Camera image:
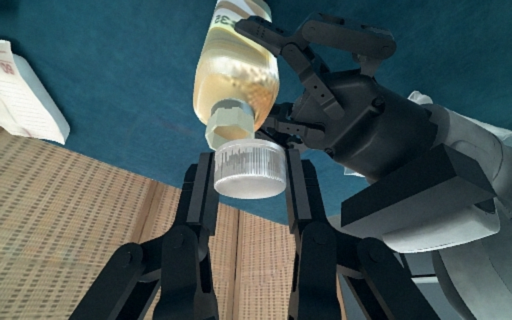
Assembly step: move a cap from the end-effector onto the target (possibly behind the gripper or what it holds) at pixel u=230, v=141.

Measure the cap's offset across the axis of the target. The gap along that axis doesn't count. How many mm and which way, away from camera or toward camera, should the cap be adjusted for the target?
10.6 mm away from the camera.
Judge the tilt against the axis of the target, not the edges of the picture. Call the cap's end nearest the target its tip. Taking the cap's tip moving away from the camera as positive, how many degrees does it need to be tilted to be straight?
9°
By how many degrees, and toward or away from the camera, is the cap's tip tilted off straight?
9 degrees, toward the camera.
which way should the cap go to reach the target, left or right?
left
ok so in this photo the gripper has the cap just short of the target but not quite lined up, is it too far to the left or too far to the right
too far to the right
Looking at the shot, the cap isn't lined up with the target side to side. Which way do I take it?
Left
